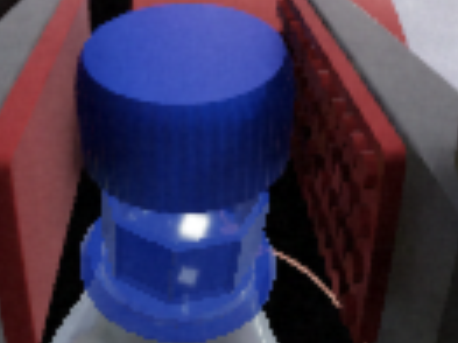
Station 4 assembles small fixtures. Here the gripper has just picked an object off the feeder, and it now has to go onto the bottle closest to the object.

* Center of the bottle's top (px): (185, 188)
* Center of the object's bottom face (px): (185, 143)
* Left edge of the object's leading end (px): (82, 140)
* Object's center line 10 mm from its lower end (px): (184, 85)
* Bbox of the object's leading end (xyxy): [81, 87, 290, 214]
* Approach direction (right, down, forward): [-0.04, 0.86, 0.51]
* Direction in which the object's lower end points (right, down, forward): [0.04, 0.89, 0.46]
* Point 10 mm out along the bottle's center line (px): (190, 136)
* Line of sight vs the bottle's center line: 46.0°
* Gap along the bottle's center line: 6 mm
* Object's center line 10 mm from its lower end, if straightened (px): (190, 88)
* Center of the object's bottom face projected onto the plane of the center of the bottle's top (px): (182, 174)

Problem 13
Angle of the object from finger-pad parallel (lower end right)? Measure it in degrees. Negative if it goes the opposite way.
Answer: 0.6

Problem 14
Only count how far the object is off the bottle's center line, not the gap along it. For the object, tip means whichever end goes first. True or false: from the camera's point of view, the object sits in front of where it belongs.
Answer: False

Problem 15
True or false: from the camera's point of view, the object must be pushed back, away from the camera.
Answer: False

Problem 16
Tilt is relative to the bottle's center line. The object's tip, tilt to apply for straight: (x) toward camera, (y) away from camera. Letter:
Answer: y

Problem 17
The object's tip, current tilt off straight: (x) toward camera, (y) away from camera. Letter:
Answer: x
